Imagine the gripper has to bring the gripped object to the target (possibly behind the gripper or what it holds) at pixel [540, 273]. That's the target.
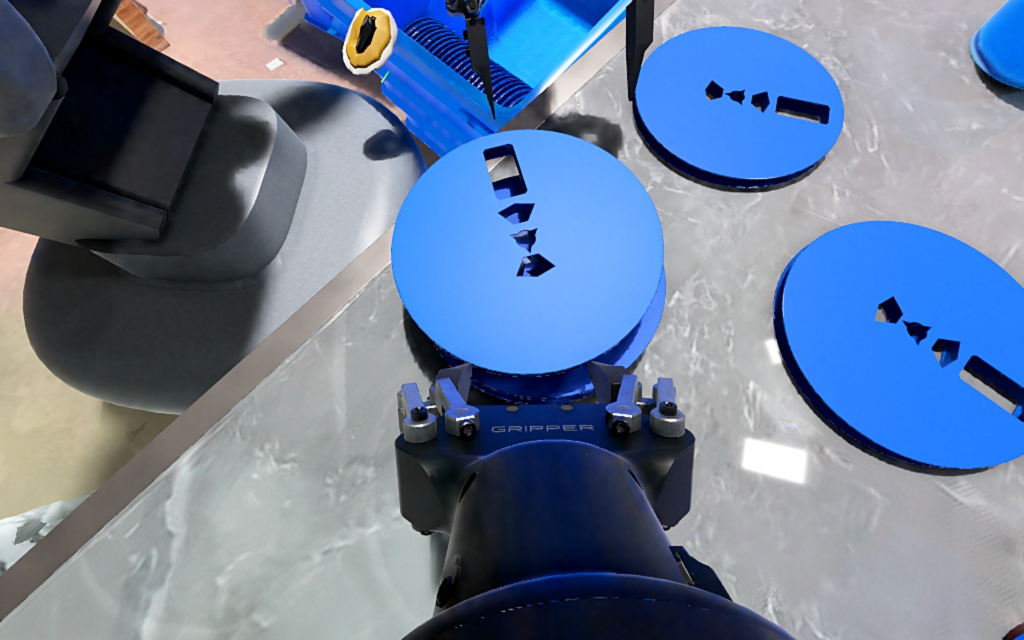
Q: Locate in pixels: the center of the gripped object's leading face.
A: [525, 247]

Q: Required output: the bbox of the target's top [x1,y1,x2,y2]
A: [418, 172, 666, 398]

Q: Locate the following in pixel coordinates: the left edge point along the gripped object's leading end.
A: [397, 243]

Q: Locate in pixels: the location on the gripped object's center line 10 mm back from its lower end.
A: [525, 240]

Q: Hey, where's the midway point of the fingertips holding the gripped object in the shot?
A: [529, 364]

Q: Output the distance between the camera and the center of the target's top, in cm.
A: 27.5 cm

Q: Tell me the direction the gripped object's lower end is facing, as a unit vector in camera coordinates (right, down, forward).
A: [0.04, 0.29, 0.95]

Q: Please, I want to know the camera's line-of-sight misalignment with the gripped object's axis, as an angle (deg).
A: 28

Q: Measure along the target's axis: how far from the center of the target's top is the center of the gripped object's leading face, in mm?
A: 19.8 mm

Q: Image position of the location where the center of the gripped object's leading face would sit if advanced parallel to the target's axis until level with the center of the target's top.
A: [525, 260]

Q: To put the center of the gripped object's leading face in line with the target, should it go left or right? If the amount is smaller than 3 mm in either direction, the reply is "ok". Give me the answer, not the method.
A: Right

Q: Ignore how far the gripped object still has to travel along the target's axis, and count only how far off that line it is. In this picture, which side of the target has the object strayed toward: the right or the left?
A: It has strayed toward the left.

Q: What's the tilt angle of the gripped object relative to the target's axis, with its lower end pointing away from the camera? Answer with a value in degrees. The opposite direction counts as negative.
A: +1

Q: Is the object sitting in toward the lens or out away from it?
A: out

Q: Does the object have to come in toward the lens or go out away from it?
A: in
